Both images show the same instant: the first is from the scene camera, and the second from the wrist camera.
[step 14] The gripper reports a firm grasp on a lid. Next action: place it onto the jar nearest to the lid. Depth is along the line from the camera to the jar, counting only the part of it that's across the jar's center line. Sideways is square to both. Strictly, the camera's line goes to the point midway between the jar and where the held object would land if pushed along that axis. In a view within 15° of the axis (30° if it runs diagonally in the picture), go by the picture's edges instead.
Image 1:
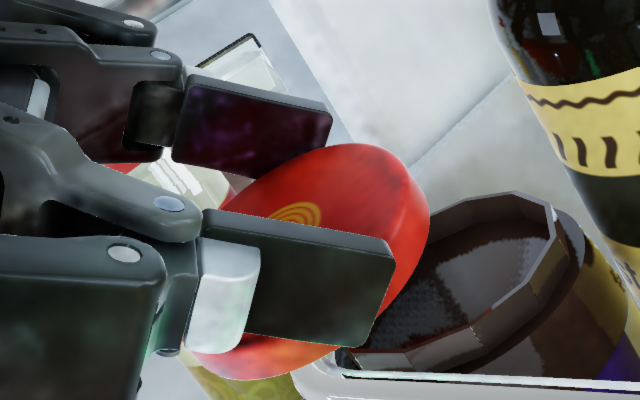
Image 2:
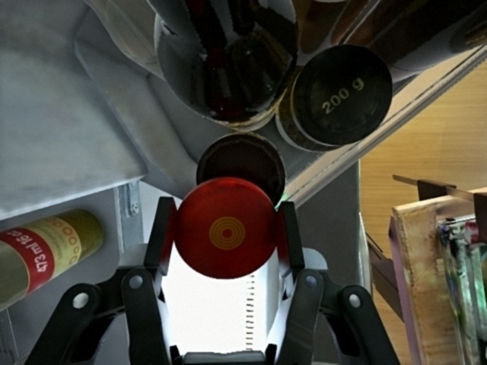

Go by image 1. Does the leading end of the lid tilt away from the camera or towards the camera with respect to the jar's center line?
away
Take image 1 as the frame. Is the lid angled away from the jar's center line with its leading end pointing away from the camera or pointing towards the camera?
away
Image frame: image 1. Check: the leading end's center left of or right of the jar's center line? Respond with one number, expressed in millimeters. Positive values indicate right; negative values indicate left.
-26.0
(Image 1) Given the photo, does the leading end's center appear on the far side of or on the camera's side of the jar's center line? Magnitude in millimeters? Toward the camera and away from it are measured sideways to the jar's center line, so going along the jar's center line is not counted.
far side, 7.4 mm
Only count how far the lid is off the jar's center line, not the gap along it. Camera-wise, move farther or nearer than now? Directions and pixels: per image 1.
Nearer
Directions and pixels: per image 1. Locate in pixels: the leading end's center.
(305, 268)
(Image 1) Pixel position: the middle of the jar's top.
(438, 266)
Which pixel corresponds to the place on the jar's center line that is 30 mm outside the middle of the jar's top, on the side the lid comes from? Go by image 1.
(375, 158)
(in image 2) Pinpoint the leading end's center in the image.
(227, 225)
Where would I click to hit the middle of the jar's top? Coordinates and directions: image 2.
(238, 181)
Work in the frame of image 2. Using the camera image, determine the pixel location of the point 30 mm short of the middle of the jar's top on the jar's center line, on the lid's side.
(232, 190)
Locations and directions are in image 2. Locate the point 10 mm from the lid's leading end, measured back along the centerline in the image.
(227, 232)
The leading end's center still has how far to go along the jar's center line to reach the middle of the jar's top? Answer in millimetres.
13.7 mm
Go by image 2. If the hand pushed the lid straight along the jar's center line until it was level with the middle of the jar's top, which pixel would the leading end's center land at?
(230, 218)
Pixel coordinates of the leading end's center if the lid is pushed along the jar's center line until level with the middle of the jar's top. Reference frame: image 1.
(335, 313)
